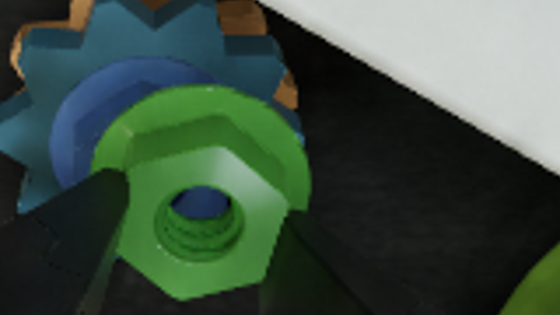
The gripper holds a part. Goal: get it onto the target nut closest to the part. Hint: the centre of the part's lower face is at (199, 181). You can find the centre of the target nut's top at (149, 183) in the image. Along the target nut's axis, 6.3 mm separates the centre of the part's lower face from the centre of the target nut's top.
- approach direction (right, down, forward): [-0.04, -0.37, 0.93]
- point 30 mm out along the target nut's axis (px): (152, 300)
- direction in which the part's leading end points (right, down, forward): [0.02, -0.37, 0.93]
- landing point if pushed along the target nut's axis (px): (197, 160)

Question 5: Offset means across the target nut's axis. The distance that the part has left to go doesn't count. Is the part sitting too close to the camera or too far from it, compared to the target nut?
Too close

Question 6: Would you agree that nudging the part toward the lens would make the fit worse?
Yes

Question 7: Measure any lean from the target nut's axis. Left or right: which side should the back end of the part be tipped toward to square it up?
Right

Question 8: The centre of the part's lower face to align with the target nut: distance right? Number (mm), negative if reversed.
-7.9
